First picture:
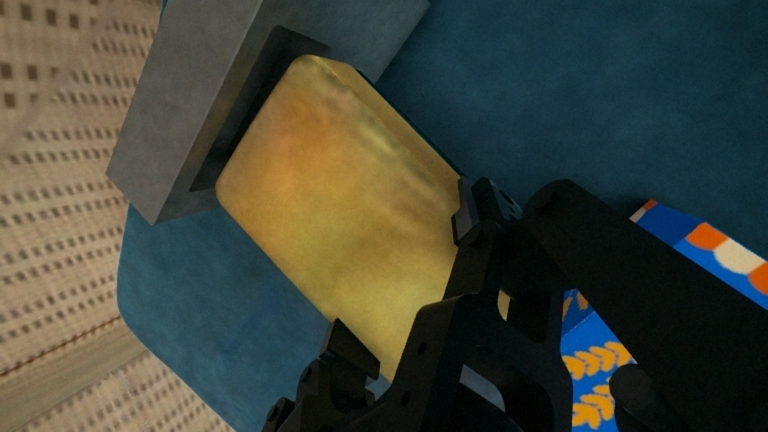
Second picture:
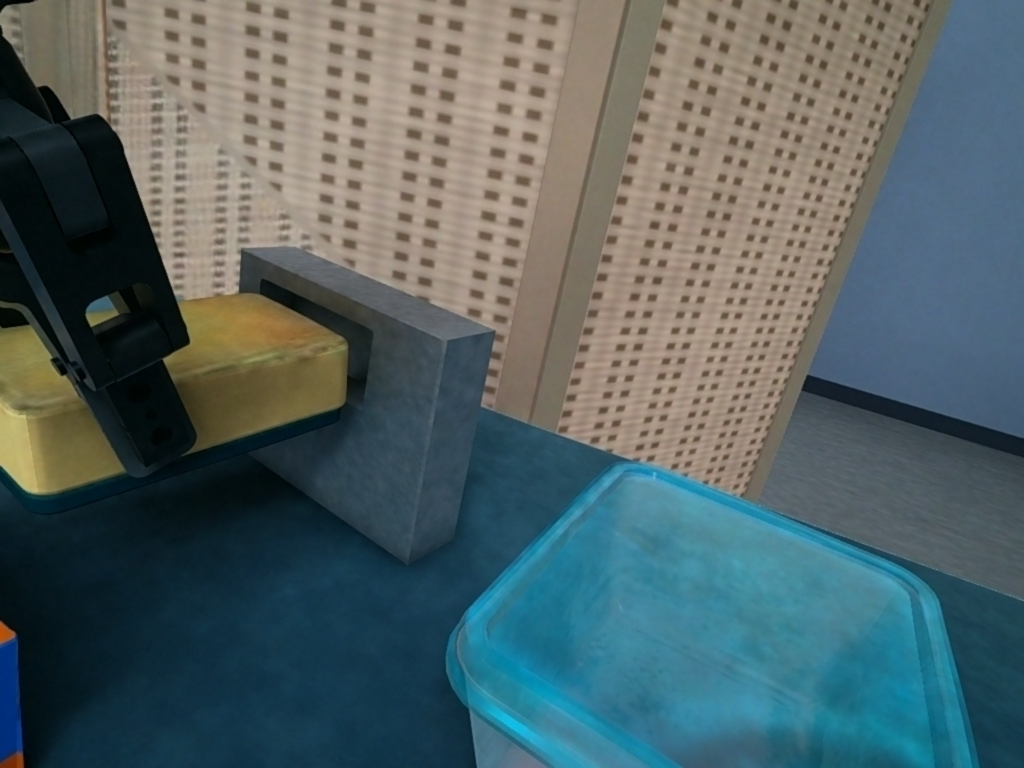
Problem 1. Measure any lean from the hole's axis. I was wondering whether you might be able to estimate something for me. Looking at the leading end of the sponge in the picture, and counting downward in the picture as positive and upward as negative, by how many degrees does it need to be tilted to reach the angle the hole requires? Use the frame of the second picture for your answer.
+2°

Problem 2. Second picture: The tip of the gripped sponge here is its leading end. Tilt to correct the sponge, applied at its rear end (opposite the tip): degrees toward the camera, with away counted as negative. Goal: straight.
4°

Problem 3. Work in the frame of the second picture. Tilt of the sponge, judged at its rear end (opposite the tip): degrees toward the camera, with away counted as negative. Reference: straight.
-4°

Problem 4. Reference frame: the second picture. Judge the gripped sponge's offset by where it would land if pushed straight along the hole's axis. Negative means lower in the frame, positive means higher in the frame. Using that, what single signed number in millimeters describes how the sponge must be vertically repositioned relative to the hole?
+3.5 mm

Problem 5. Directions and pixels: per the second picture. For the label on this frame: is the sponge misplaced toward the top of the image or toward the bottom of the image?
Bottom

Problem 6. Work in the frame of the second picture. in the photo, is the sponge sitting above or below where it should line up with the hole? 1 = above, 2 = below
2
